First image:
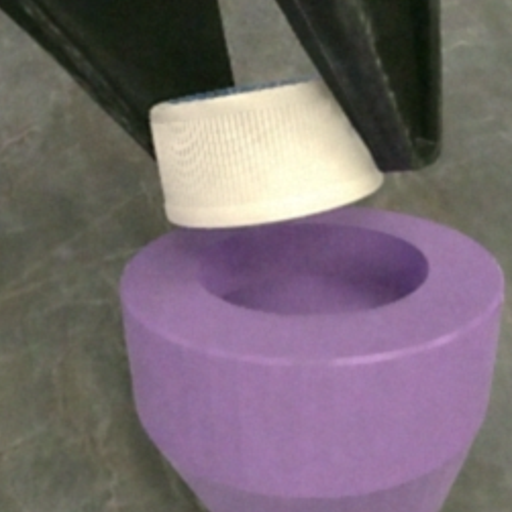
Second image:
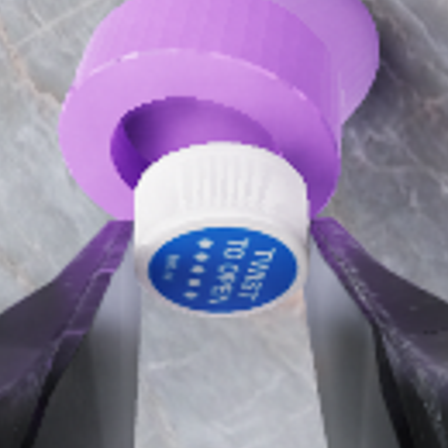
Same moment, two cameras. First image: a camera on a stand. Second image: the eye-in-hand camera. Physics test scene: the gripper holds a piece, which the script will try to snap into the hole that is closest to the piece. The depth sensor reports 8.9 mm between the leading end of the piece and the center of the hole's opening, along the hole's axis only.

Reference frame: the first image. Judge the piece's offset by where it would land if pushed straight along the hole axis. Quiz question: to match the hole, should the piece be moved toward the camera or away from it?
Toward it
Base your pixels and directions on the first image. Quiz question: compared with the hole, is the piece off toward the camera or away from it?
Away from it
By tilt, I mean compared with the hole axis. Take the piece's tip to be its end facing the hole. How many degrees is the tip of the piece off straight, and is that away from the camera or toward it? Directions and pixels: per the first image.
5°, toward the camera
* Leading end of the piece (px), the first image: (274, 195)
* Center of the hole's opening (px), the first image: (311, 262)
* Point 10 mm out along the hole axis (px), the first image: (311, 194)
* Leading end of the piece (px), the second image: (220, 202)
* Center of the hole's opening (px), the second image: (195, 162)
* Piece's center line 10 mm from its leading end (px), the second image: (222, 246)
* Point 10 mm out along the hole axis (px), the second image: (186, 202)
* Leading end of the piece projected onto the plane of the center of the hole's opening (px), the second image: (227, 166)
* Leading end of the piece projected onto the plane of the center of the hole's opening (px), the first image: (276, 254)
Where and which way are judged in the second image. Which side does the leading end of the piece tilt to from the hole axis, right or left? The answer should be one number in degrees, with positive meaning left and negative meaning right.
+9
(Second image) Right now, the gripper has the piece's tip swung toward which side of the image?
Left
